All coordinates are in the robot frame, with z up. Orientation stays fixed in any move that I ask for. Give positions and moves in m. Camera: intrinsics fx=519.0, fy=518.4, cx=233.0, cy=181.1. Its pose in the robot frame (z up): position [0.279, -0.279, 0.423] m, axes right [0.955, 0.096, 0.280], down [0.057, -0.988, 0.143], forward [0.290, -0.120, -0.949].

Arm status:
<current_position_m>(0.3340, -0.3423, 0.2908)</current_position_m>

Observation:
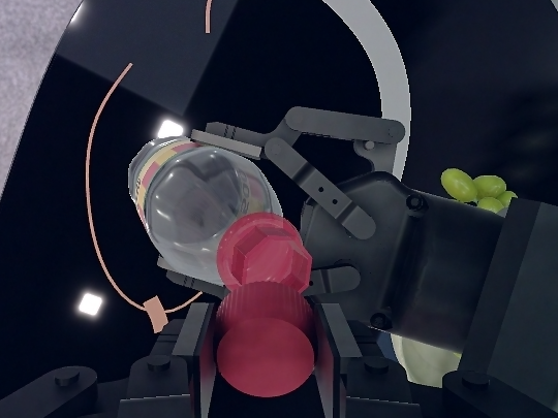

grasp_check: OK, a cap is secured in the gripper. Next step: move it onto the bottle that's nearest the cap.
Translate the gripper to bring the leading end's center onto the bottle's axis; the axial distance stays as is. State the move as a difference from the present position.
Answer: (0.0060, 0.0140, 0.0000)

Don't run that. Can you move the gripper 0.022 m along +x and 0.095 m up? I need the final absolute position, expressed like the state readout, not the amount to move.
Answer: (0.3560, -0.3423, 0.3858)
